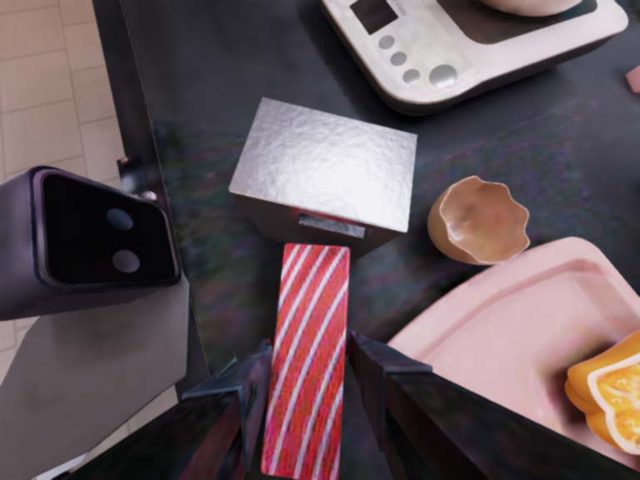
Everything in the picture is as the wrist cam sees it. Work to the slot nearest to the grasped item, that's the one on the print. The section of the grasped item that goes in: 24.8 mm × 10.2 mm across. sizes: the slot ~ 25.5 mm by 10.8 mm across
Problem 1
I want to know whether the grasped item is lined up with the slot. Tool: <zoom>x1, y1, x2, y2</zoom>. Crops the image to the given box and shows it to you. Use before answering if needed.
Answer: <zoom>140, 90, 530, 480</zoom>
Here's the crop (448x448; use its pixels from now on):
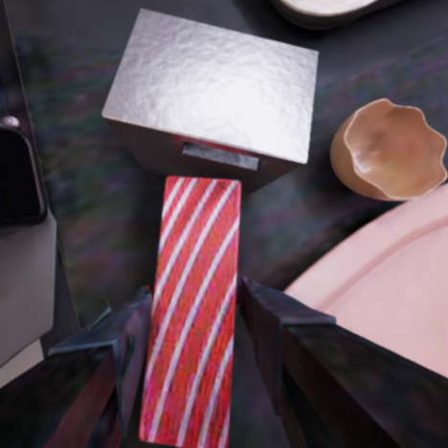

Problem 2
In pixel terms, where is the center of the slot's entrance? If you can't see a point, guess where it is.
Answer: (222, 156)

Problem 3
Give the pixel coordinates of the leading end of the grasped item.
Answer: (204, 179)

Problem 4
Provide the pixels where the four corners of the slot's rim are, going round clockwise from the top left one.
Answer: (180, 140), (270, 161), (258, 170), (181, 153)

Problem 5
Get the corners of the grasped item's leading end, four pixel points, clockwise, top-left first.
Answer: (165, 175), (241, 180), (239, 183), (172, 179)

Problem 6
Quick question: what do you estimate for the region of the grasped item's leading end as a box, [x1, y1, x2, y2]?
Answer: [165, 175, 241, 183]

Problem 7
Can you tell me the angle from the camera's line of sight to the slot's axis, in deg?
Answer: 71

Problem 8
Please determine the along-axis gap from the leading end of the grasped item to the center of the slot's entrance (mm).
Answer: 5.2

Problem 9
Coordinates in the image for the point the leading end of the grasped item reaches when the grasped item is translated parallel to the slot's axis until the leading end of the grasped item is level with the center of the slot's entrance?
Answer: (207, 165)

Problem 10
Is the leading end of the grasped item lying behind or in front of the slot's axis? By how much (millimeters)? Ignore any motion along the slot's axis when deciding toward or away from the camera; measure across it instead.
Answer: 12.5 mm behind

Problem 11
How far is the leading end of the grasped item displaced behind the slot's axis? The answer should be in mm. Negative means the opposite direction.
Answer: 12.5

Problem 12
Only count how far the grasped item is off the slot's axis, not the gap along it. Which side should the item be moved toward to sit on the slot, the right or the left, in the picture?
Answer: right

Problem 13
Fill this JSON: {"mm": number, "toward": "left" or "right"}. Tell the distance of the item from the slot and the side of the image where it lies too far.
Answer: {"mm": 4.2, "toward": "left"}

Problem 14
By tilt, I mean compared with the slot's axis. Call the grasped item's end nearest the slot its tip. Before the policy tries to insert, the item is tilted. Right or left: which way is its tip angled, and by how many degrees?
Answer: Left, 8 degrees

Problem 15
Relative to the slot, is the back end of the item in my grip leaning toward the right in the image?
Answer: Yes

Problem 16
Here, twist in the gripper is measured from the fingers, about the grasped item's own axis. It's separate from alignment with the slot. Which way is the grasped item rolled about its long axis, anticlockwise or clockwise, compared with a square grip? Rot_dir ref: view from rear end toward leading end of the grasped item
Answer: anticlockwise

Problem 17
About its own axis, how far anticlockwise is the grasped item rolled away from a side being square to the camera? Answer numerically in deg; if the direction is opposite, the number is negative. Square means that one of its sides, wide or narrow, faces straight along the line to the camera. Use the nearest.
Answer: 5

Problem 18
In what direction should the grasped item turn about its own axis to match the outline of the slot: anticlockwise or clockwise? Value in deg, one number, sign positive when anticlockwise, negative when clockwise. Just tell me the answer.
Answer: -7

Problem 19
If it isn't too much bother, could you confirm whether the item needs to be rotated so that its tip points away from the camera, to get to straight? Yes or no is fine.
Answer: Yes

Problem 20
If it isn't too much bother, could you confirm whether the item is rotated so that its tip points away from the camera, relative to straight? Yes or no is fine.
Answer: No
